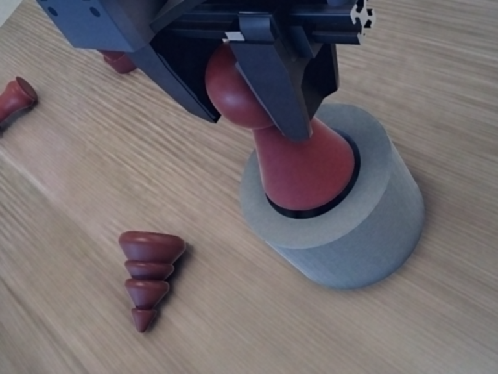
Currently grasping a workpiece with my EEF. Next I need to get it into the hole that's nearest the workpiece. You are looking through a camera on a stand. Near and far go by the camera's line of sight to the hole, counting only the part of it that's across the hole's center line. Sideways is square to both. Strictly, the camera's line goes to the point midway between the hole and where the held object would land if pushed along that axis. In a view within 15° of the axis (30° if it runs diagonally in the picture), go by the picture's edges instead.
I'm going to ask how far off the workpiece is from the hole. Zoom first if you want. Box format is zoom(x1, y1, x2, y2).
zoom(190, 70, 380, 260)
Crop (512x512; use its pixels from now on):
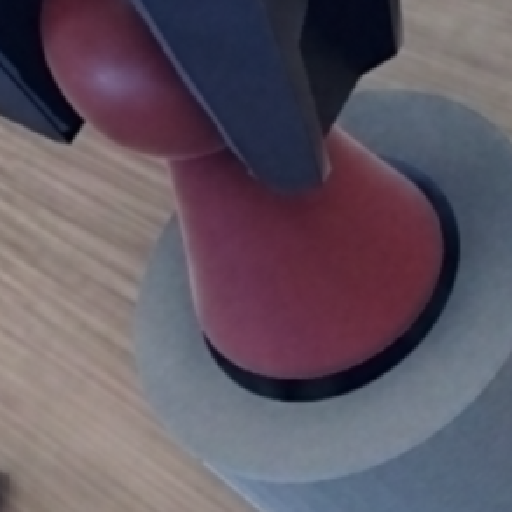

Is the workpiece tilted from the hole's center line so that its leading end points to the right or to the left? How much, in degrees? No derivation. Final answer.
8 degrees left

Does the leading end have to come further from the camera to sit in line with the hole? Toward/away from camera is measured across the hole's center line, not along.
Yes

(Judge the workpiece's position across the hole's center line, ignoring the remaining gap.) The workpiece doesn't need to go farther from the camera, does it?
Yes, it does.
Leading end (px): (320, 275)
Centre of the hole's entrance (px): (324, 273)
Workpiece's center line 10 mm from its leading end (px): (298, 236)
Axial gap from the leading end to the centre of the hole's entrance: 3.2 mm
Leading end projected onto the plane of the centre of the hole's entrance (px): (329, 285)
